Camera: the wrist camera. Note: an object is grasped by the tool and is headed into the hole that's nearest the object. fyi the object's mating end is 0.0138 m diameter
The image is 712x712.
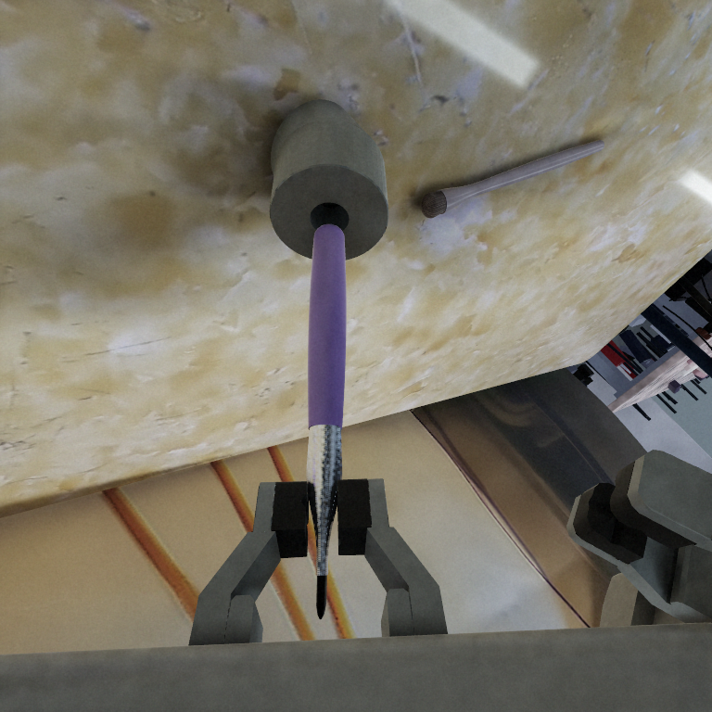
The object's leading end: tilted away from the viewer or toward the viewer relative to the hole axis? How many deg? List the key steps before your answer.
Leading end at (329, 228)
50 mm back along its center line: (327, 333)
If it were straight, that would be at (327, 321)
The difference has a component of 13.0 px away from the viewer
At about 1.66 px/mm, that's 13.0 / 1.66 = 7.8 mm
Its back end leans asin(7.8 / 50) = 9° that way, so its leading end points toward the viewer
=> Toward, 9°
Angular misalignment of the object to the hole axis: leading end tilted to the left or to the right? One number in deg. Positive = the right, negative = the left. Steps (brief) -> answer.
Leading end at (329, 228)
50 mm back along its center line: (327, 333)
If it were straight, that would be at (327, 321)
The difference has a component of 0.5 px to the right
At about 2.72 px/mm, that's 0.5 / 2.72 = 0.2 mm
Its back end leans asin(0.2 / 50) = 0° that way
=> 0
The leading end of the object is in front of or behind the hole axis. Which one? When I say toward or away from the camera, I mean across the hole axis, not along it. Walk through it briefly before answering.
Leading end at (329, 228), hole at (329, 219)
Gap along the axis ≈ 11.8 mm
Pushed straight in, it lands at (329, 210)
Its miss has a component of 8.4 px toward the viewer
Scale that way ≈ 1.85 px/mm
Offset = 8.4 / 1.85 = 4.5 mm
=> In front
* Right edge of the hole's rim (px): (349, 219)
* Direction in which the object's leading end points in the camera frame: [-0.01, -0.91, 0.42]
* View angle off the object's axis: 49°
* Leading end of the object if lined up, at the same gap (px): (329, 236)
